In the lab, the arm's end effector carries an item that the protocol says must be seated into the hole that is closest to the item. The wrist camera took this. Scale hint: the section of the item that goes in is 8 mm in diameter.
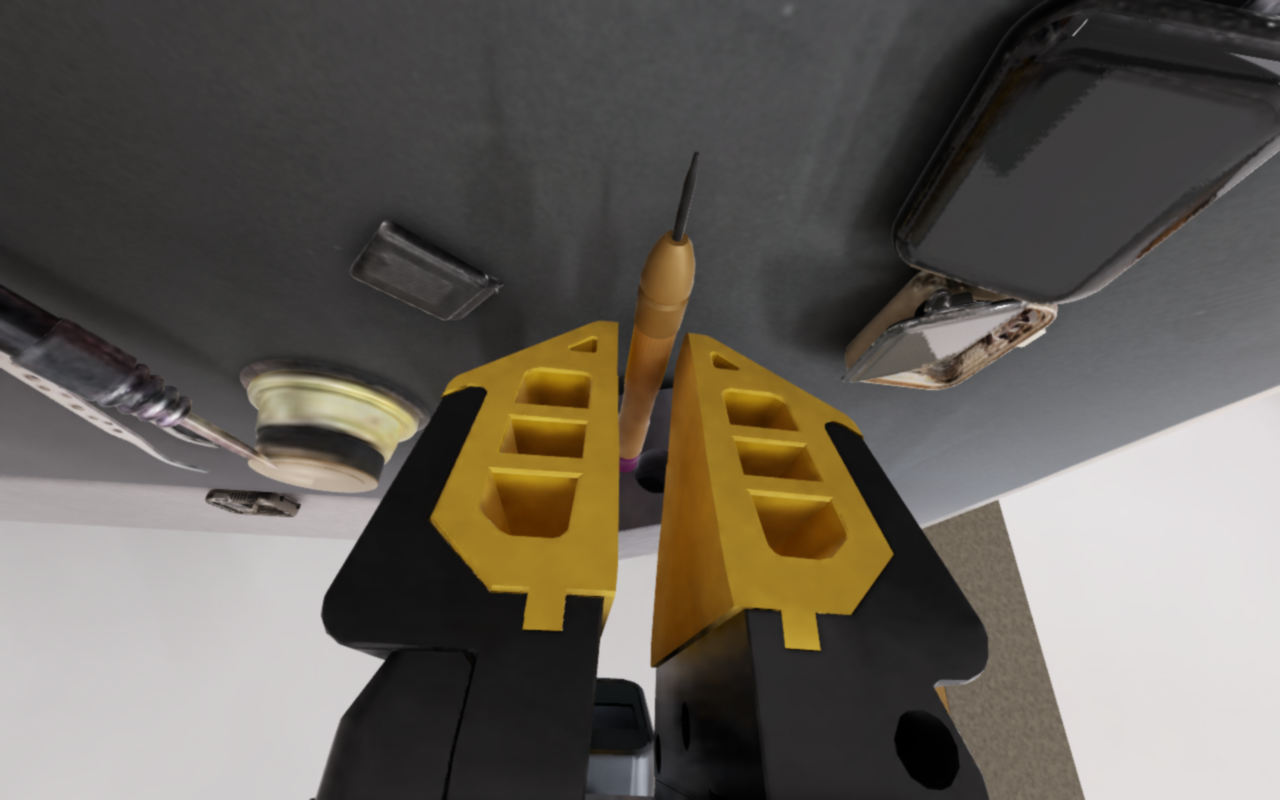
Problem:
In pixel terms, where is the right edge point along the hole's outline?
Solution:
(679, 476)
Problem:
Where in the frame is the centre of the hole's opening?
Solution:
(657, 470)
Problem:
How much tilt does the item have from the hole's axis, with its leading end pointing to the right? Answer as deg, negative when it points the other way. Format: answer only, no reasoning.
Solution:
-1
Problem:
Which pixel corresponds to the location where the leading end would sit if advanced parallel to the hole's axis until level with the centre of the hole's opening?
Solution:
(623, 462)
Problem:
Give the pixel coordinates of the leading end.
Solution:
(624, 460)
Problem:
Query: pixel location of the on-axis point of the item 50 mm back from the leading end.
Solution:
(647, 361)
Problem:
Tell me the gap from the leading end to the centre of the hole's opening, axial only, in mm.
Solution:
2 mm
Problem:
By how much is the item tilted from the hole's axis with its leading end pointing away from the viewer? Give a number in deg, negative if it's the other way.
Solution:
-5
